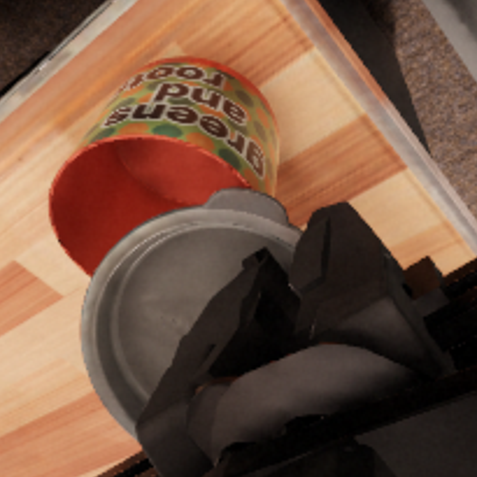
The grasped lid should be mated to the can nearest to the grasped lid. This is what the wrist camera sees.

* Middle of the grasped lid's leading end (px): x=224, y=331
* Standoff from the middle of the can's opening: 30 mm
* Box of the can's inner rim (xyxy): [52, 139, 264, 304]
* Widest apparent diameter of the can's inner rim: 217 px
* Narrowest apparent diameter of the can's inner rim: 159 px
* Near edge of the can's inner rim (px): x=177, y=142
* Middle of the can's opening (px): x=158, y=230
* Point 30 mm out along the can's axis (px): x=127, y=313
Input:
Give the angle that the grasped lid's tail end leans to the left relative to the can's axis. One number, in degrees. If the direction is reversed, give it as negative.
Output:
7.3
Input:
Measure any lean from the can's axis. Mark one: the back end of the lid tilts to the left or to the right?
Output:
left
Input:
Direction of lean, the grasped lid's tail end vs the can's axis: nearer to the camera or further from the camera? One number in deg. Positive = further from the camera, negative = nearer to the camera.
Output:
-21.8
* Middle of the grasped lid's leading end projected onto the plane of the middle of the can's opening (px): x=239, y=247
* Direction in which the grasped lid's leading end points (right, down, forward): [0.09, -0.18, 0.98]
